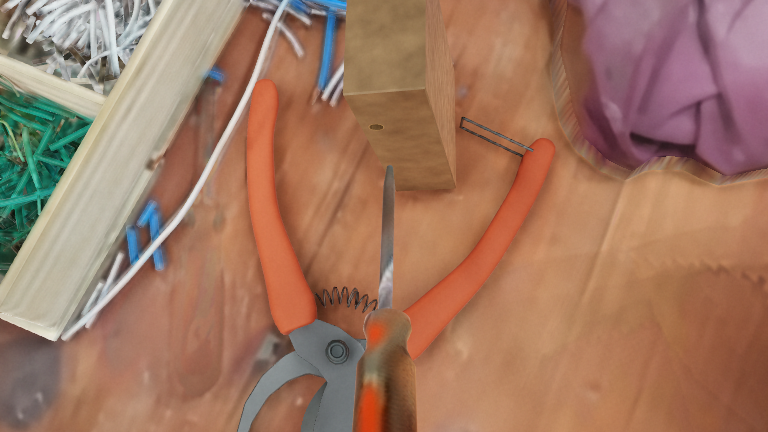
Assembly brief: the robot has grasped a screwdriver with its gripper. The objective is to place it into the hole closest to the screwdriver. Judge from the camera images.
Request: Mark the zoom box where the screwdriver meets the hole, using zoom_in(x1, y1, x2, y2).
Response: zoom_in(340, 100, 490, 250)
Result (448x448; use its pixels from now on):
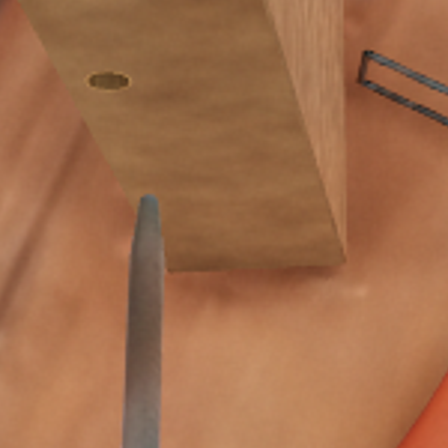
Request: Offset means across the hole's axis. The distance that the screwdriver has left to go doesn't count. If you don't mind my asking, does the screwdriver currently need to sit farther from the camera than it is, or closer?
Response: closer
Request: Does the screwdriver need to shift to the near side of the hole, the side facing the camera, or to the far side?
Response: near
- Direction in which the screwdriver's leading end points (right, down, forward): [0.02, -0.75, 0.66]
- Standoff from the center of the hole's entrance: 14.8 mm
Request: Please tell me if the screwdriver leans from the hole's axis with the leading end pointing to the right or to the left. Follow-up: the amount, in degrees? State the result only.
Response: Right, 1 deg
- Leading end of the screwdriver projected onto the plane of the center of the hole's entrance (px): x=150, y=92
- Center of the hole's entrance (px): x=108, y=81
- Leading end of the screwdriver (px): x=148, y=201
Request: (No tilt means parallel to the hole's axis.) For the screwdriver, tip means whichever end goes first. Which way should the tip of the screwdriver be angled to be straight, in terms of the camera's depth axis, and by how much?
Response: Toward the camera, 24°
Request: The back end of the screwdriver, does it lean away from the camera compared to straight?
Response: No
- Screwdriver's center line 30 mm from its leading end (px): x=144, y=384
